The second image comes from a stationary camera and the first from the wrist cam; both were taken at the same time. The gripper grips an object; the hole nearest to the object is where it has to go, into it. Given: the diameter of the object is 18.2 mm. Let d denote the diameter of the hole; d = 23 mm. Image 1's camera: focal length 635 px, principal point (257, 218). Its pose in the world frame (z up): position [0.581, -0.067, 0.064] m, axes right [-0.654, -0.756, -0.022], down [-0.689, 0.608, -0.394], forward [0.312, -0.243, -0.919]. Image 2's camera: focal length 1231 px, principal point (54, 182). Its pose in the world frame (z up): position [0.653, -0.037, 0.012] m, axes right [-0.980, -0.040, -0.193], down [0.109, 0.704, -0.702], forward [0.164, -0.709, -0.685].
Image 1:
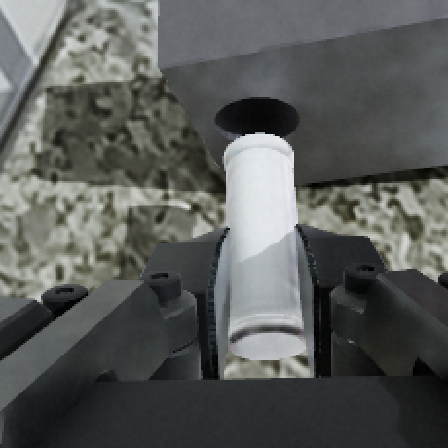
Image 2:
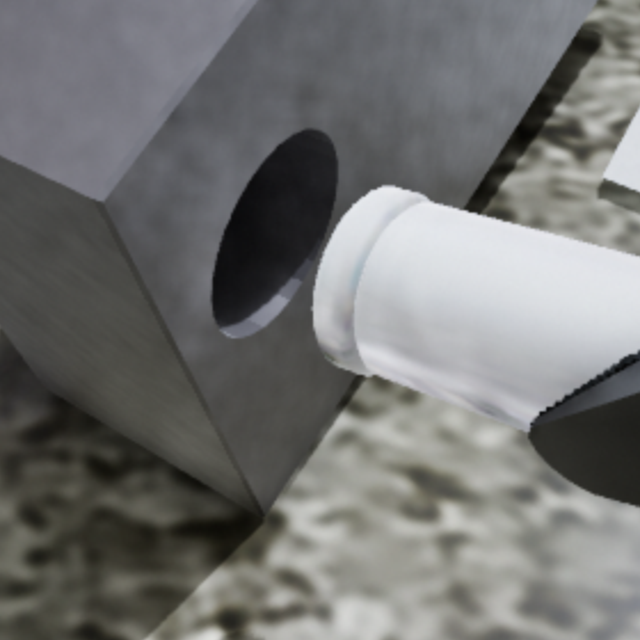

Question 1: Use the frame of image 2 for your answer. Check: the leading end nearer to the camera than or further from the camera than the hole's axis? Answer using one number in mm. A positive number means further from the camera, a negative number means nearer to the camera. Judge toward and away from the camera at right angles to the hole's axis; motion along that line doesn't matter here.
+0.3
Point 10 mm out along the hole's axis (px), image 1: (258, 154)
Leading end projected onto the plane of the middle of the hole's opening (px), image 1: (256, 122)
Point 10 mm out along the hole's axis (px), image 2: (364, 273)
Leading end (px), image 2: (362, 275)
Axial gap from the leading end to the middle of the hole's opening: 9.8 mm
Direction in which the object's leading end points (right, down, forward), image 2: [-0.70, -0.23, 0.67]
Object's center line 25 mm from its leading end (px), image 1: (262, 236)
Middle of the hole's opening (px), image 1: (256, 122)
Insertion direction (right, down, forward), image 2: [-0.74, -0.35, 0.57]
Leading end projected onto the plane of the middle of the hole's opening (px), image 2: (277, 238)
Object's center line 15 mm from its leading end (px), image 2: (508, 322)
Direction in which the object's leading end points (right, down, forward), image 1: [-0.04, -0.84, 0.54]
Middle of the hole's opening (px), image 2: (277, 235)

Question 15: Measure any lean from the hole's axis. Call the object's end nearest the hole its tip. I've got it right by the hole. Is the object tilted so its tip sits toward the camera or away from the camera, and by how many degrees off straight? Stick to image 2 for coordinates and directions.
Tip away from the camera, 8°

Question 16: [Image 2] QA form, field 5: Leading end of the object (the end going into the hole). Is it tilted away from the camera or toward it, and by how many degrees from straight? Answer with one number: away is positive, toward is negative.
8°
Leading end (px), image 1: (258, 155)

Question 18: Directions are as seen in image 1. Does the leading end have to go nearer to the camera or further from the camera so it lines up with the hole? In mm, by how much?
Nearer, 0.4 mm
